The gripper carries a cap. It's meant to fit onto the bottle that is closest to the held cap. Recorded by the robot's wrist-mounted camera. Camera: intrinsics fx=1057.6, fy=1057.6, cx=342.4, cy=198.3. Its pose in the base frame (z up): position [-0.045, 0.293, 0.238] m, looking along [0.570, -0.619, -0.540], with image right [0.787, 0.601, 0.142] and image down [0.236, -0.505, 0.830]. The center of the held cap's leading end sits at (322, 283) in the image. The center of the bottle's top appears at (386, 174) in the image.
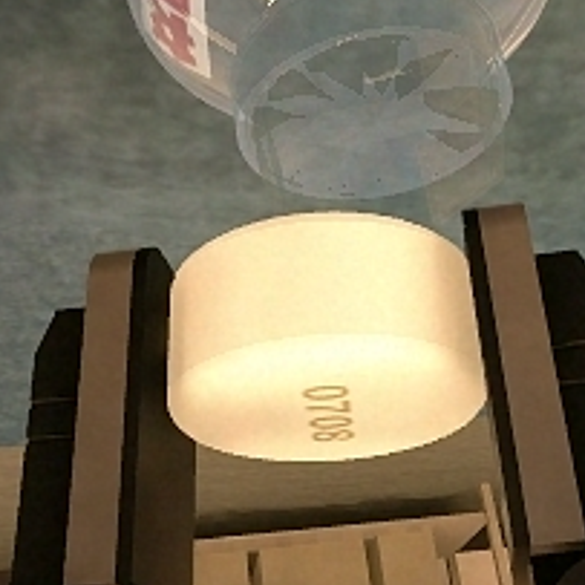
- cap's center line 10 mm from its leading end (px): (326, 361)
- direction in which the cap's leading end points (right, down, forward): [-0.06, -0.85, 0.52]
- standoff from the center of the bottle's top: 8.8 mm
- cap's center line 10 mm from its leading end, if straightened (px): (334, 359)
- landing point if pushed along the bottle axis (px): (313, 221)
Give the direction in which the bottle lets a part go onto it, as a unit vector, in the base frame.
[0.00, 0.00, -1.00]
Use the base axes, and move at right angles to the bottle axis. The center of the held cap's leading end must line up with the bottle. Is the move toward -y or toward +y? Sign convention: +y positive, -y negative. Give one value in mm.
+12.0
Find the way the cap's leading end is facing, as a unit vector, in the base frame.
[0.05, 0.08, -1.00]
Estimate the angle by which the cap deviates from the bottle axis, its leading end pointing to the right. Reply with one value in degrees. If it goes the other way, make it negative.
+5.0
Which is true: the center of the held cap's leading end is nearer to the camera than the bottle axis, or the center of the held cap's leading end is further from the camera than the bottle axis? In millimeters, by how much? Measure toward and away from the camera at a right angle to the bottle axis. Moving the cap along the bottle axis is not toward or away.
7.5 mm further
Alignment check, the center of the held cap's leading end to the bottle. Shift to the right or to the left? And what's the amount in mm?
9.7 mm right
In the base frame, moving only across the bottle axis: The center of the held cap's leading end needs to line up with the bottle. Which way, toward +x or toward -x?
+x
